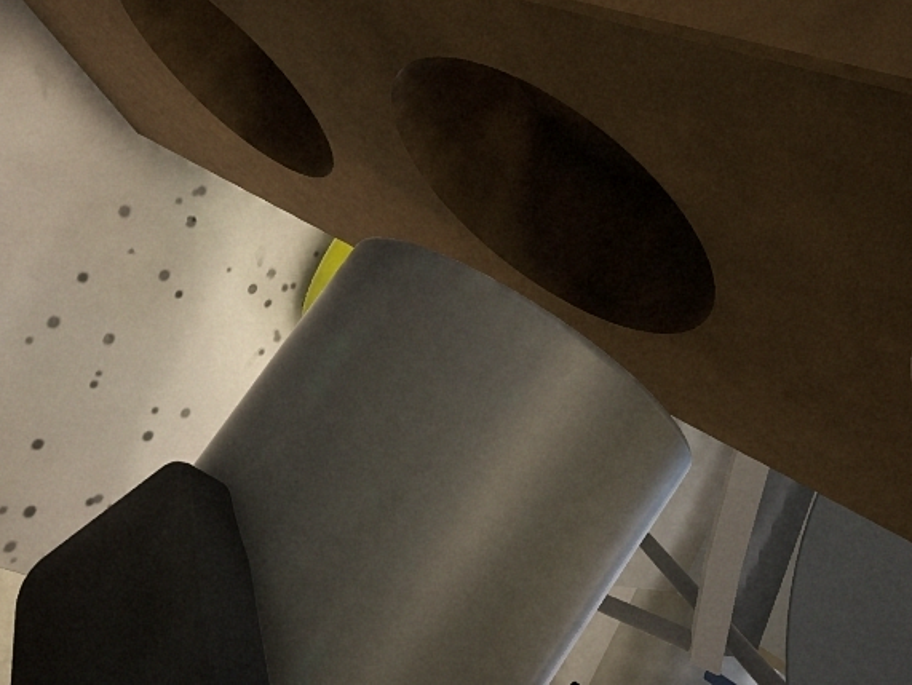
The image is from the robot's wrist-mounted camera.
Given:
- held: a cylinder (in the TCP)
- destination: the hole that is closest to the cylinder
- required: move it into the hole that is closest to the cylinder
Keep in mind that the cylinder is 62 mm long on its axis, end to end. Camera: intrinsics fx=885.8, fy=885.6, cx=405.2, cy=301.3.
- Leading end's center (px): x=522, y=349
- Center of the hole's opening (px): x=540, y=207
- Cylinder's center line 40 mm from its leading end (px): x=308, y=666
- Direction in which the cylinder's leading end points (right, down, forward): [0.57, -0.80, 0.17]
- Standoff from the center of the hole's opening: 14.9 mm
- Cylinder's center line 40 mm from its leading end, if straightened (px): x=287, y=656
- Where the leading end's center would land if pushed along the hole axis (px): x=598, y=250
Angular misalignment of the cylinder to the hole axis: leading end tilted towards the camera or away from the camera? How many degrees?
Towards, 4 degrees
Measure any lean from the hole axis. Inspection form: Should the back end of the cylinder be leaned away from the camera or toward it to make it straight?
The back end should be leaned 4° toward the camera.
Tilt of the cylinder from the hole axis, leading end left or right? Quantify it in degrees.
Left, 4 degrees
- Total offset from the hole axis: 8.2 mm
